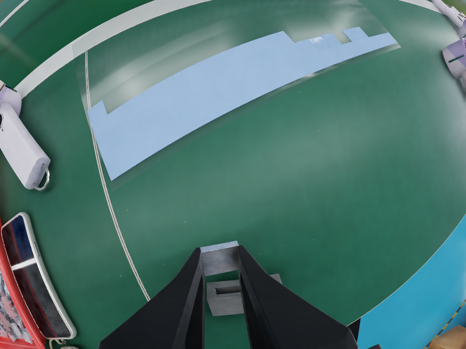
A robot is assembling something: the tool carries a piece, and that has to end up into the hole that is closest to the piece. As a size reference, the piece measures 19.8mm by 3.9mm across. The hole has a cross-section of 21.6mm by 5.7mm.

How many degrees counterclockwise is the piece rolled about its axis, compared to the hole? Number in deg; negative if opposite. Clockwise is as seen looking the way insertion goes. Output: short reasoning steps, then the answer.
Across its leading end, its midline runs from [204, 273] to [238, 267]
Matched to the hole, that would run from [204, 271] to [238, 269]
So it's rolled about 11° counterclockwise
Answer: +11
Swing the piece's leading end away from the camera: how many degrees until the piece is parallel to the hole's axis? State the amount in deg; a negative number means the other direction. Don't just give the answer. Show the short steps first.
If it were straight, the piece would be seen about 38° from end-on
It's seen about 39° from end-on
Its rear end leans 39 - 38 = 1° away from the camera, so its leading end points toward the camera
Answer: +1
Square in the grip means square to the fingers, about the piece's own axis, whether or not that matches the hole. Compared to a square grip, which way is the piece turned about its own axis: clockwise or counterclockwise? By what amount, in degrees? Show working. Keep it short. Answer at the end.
Across its leading end, its midline runs from [204, 273] to [238, 267]
Square in the fingers, that would run from [204, 271] to [238, 269]
So it's rolled about 10° counterclockwise
Answer: Counterclockwise, 10 deg
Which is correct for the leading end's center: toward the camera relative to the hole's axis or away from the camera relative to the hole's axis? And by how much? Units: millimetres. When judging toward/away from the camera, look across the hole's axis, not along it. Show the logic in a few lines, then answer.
Leading end at [221, 270], hole at [230, 289]
Gap along the axis ≈ 31.6 mm
Pushed straight in, it lands at [226, 297]
Its miss has a component of 6.6 px toward the camera
Scale that way ≈ 1.19 px/mm
Offset = 6.6 / 1.19 = 5.5 mm
Answer: Toward, 5.5 mm
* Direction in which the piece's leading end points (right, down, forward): [0.02, 0.91, 0.42]
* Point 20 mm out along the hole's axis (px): [227, 273]
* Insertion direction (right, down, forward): [0.08, 0.89, 0.44]
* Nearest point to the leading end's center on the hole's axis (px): [225, 262]
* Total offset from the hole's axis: 6.5 mm
